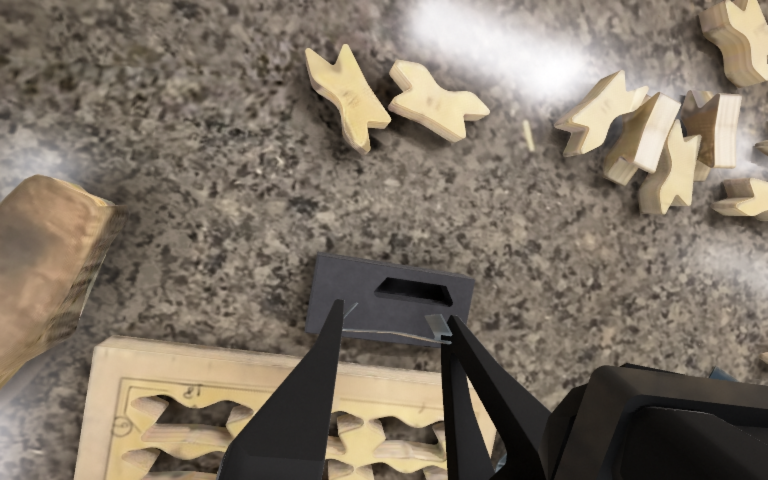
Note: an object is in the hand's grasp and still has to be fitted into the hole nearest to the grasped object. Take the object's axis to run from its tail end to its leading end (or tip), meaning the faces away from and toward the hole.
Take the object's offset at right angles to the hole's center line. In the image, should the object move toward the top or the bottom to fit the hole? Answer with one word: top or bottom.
top
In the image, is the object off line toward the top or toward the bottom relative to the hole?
Toward the bottom
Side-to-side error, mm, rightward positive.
-24 mm
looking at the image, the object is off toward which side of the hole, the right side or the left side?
the left side
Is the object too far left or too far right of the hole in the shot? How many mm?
Left, 24 mm
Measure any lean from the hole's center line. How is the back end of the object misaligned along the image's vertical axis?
Tilted up
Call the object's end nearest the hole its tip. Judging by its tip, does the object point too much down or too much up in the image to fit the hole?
down
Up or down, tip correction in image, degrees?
Up 18°
